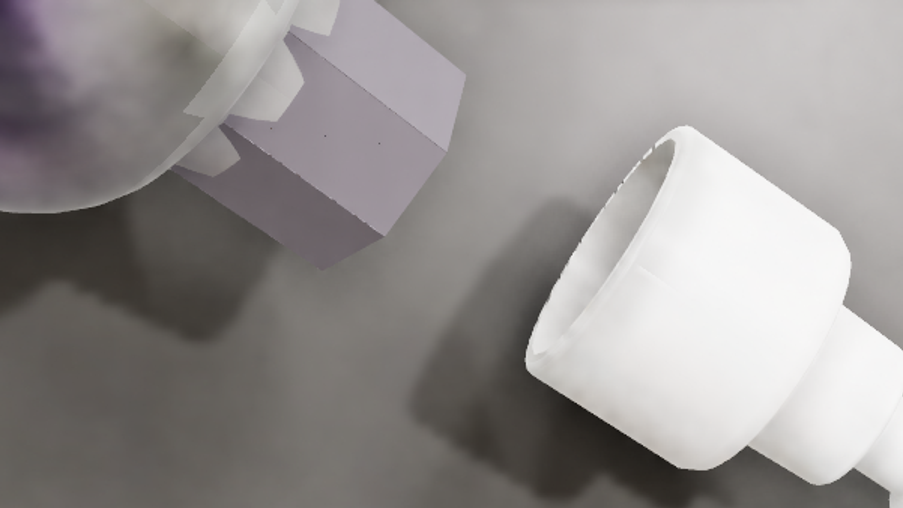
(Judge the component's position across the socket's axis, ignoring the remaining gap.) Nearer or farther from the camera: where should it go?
farther
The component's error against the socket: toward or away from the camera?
Toward
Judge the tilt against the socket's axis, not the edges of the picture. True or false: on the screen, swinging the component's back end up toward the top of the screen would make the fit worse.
True
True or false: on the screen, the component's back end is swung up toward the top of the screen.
True
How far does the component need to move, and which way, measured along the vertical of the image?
4.5 mm toward the top
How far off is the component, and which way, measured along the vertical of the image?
4.5 mm toward the bottom
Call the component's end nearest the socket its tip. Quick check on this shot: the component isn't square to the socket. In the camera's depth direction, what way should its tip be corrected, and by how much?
Toward the camera, 20.9°
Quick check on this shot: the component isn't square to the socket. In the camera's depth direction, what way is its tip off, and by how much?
Away from the camera, 20.9°
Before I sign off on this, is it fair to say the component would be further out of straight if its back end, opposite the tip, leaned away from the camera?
No
